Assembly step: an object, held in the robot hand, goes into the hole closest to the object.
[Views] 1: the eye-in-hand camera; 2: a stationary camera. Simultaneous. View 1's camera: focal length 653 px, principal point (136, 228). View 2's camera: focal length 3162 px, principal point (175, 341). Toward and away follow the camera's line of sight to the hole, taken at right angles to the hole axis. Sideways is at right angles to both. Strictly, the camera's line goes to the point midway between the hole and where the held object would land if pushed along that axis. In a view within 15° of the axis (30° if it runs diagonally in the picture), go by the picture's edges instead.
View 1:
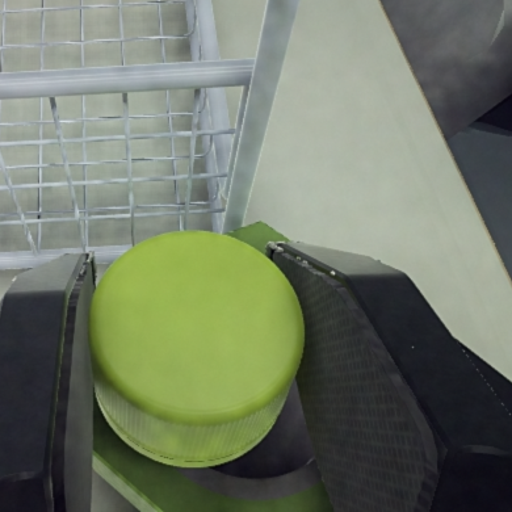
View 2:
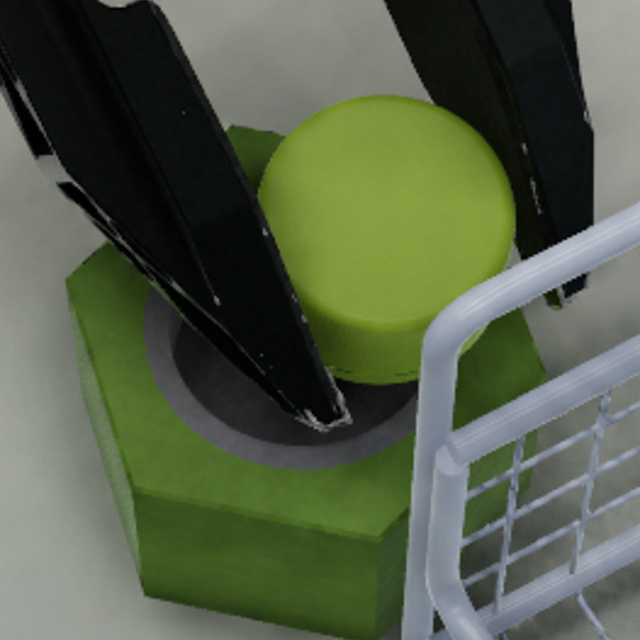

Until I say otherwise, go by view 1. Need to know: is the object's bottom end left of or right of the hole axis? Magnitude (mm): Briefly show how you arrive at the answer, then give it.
Leading end at (188, 370), hole at (247, 374)
Gap along the axis ≈ 5.0 mm
Pushed straight in, it lands at (187, 379)
Its miss has a component of 56.4 px left
Scale that way ≈ 6.33 px/mm
Offset = 56.4 / 6.33 = 8.9 mm
=> 8.9 mm left
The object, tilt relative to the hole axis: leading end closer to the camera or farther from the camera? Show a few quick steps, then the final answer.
If it were straight, the object would be seen about 16° from end-on
It's seen about 24° from end-on
Its back end leans 24 - 16 = 8° farther from the camera, so its leading end points closer to the camera
=> Closer
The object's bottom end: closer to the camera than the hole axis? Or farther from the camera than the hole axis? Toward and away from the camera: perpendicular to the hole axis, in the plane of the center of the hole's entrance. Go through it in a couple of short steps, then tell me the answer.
View 1: leading end at (188, 370), hole at (247, 374)
View 2: leading end at (375, 266), hole at (303, 324)
Let g be the gap along the axis, d the offset away from view 1's camera, and s the offset to the right in view 1
s ≈ -8.9 mm
In view 1 it looks -3.6 mm out along the axis: 0.3 g + 0.95 d + 0.13 s = -3.6
In view 2 it looks 6.7 mm out along the axis: 0.46 g - 0.89 d - 0.09 s = 6.7
Solving: g = 4.9 mm, d = -4.1 mm
=> Closer
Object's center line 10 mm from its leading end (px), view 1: (192, 342)
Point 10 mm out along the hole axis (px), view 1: (256, 356)
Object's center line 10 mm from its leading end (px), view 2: (382, 235)
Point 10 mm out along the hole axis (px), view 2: (303, 284)
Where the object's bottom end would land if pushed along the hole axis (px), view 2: (375, 286)
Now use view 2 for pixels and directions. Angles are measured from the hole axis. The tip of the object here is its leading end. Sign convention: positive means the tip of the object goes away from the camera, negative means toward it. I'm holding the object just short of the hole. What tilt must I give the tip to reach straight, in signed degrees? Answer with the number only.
-7
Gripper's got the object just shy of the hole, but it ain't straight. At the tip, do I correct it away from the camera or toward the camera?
Toward
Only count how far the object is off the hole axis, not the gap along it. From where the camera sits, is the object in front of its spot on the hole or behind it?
behind
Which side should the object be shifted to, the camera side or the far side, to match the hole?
The camera side, 5.2 mm.
